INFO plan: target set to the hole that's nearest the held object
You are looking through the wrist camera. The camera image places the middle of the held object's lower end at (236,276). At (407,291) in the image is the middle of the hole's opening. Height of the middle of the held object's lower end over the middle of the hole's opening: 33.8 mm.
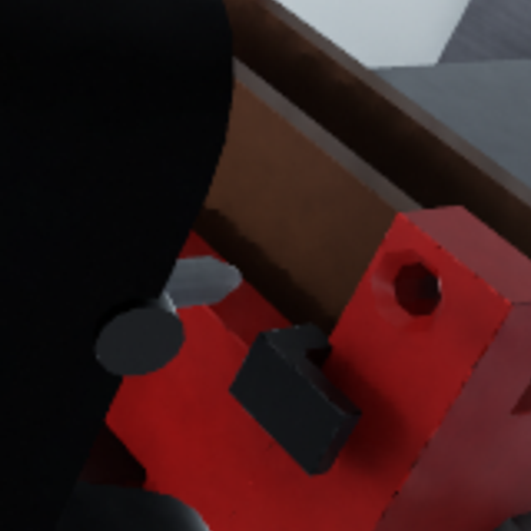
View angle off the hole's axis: 39°
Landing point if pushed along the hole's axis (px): (413,251)
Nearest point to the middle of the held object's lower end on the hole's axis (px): (230,319)
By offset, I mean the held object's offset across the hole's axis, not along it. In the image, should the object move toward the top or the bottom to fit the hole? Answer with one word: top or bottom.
bottom
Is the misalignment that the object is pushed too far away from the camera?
No
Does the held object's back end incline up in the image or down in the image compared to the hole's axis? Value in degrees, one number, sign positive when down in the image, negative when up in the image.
-1
